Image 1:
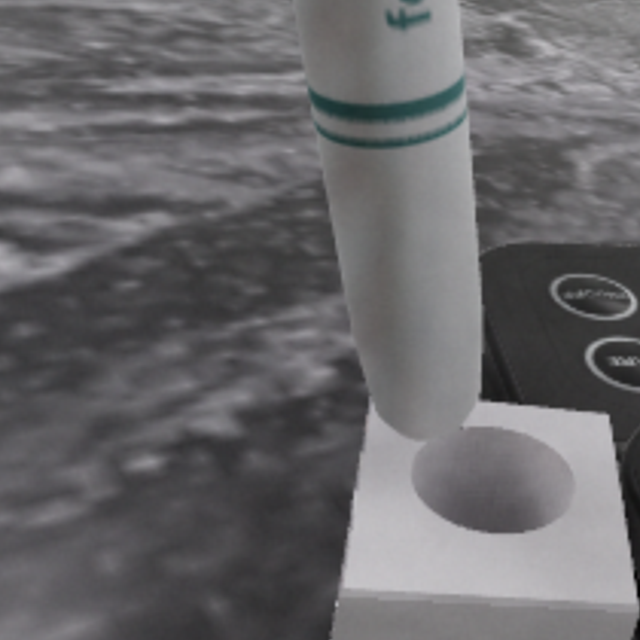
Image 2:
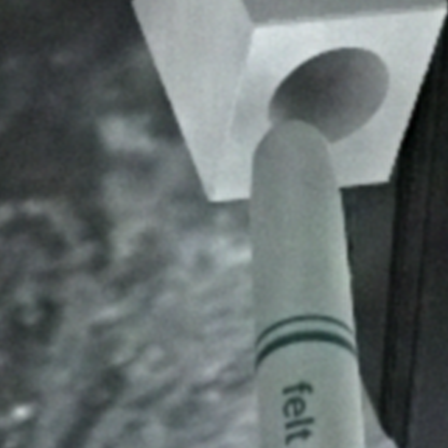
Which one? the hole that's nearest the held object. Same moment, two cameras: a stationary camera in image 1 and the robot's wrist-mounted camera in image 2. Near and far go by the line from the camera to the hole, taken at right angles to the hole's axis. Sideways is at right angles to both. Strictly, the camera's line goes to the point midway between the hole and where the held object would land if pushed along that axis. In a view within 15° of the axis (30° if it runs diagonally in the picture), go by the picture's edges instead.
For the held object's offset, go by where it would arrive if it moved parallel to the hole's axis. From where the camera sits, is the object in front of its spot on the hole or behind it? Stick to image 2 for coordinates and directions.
in front
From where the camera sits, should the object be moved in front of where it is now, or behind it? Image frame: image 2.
behind
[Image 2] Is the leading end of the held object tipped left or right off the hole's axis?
right
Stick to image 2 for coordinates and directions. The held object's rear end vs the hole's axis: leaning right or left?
left
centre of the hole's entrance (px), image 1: (495, 477)
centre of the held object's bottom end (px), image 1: (430, 422)
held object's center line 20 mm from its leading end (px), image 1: (406, 226)
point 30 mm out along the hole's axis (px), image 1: (561, 180)
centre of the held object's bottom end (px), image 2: (290, 135)
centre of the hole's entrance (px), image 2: (328, 99)
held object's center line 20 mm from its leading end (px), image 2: (300, 274)
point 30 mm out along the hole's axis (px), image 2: (413, 289)
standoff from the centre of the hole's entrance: 5.3 mm
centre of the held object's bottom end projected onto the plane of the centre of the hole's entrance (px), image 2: (276, 103)
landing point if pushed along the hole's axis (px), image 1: (421, 469)
